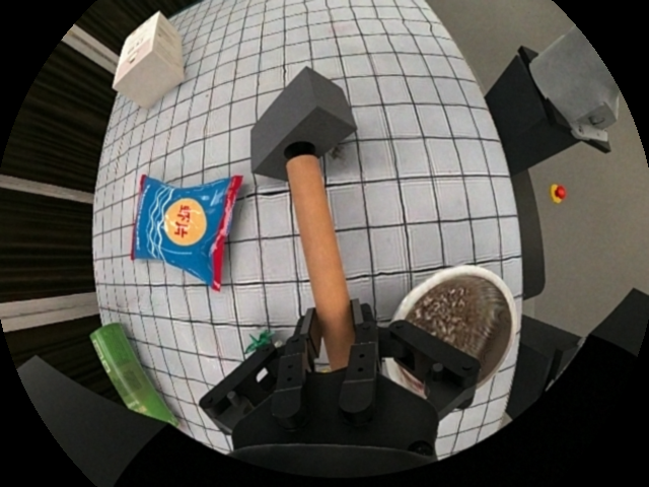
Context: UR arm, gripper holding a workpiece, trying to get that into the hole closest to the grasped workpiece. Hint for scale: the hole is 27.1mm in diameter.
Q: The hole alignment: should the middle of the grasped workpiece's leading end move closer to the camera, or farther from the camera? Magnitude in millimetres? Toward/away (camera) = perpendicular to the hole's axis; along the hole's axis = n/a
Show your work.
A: Leading end at [302, 162], hole at [299, 151]
Gap along the axis ≈ 9.9 mm
Pushed straight in, it lands at [300, 153]
Its miss has a component of 1.6 px farther from the camera
Scale that way ≈ 0.72 px/mm
Offset = 1.6 / 0.72 = 2.2 mm
Final answer: 2.2 mm closer
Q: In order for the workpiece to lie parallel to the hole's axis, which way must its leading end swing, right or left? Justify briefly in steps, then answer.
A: Leading end at [302, 162]
50 mm back along its center line: [314, 220]
If it were straight, that would be at [311, 218]
The difference has a component of 2.8 px right
At about 1.34 px/mm, that's 2.8 / 1.34 = 2.1 mm
Its tail end leans asin(2.1 / 50) = 2° that way, so its leading end points left
Final answer: right
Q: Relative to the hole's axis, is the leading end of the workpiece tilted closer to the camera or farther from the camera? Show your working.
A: If it were straight, the workpiece would be seen about 55° from end-on
It's seen about 63° from end-on
Its tail end leans 63 - 55 = 8° farther from the camera, so its leading end points closer to the camera
Final answer: closer
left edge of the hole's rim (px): [283, 154]
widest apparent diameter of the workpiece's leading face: 32 px
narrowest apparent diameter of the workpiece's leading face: 14 px
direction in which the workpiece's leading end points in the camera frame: [-0.22, -0.97, 0.10]
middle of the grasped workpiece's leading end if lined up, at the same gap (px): [301, 161]
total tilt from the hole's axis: 9 degrees
